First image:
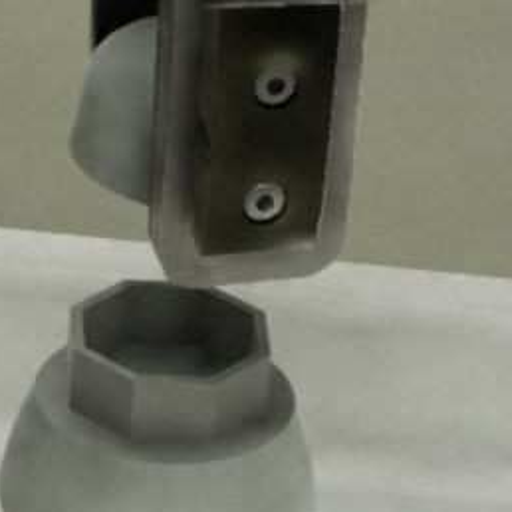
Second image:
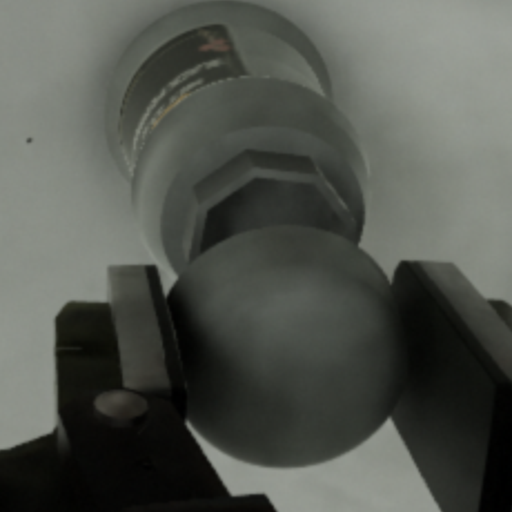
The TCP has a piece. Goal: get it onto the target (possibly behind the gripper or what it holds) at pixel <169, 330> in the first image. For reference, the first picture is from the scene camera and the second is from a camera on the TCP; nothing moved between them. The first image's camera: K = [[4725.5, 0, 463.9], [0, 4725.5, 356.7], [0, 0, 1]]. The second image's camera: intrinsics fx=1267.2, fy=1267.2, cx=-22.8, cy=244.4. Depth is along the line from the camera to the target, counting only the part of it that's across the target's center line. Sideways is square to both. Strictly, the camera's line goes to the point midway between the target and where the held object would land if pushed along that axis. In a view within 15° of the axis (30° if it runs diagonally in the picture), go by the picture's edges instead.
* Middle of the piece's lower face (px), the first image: (203, 152)
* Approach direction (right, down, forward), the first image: [-0.10, 0.85, 0.51]
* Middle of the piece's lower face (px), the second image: (277, 334)
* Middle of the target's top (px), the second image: (271, 244)
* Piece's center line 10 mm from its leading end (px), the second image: (291, 374)
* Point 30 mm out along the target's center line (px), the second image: (309, 337)
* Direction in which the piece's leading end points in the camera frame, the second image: [0.03, -0.42, 0.91]
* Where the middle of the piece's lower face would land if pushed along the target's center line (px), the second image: (248, 255)
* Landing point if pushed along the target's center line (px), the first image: (189, 343)
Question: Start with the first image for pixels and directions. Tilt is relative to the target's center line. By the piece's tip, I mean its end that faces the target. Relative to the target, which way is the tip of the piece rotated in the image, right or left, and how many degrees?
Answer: Left, 2 degrees
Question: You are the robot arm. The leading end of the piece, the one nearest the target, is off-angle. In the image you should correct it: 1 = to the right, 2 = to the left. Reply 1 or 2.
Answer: 1
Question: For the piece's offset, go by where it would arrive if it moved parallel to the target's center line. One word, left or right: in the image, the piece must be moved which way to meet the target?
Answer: left
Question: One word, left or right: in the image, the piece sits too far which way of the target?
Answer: right
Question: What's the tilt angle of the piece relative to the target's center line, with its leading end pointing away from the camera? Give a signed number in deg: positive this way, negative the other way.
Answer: -1
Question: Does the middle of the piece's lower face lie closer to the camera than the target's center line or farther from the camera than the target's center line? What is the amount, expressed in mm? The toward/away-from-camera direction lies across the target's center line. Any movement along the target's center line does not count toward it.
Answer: Closer, 2.7 mm
